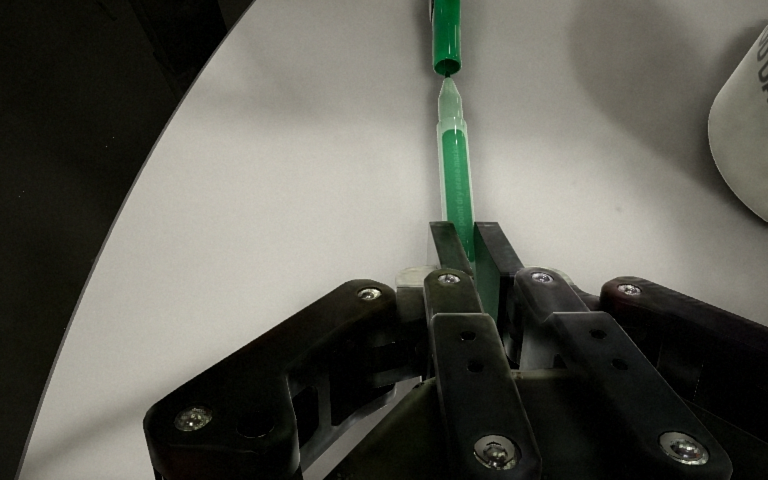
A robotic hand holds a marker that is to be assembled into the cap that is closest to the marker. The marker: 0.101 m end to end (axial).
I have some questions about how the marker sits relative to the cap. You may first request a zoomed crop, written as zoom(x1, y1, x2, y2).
zoom(390, 30, 490, 130)
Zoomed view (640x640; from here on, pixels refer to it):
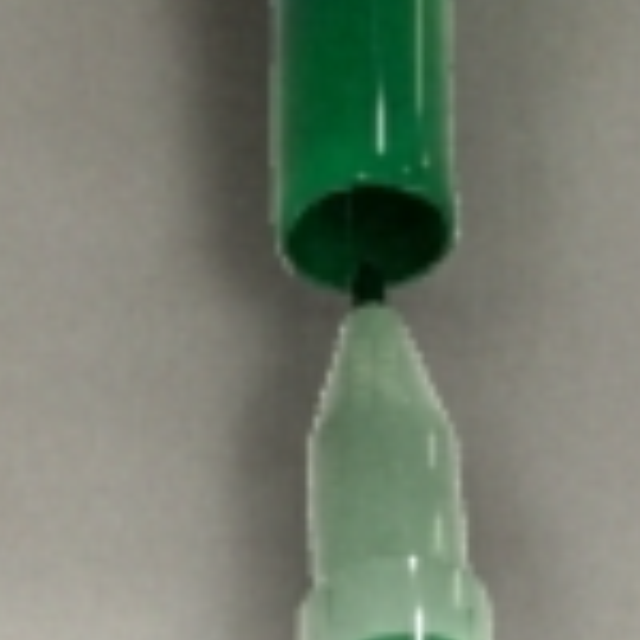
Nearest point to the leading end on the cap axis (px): (367, 242)
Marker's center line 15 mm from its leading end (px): (382, 463)
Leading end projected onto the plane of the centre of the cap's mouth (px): (365, 246)
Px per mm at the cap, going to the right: 17.7
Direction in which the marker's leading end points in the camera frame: [-0.01, -0.91, 0.41]
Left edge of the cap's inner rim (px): (287, 244)
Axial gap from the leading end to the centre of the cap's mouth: 0.3 mm
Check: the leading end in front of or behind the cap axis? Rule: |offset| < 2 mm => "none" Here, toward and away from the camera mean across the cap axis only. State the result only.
none
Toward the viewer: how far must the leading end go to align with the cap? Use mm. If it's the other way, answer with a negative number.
0.8
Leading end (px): (366, 250)
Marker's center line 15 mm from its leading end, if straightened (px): (377, 472)
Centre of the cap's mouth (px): (367, 237)
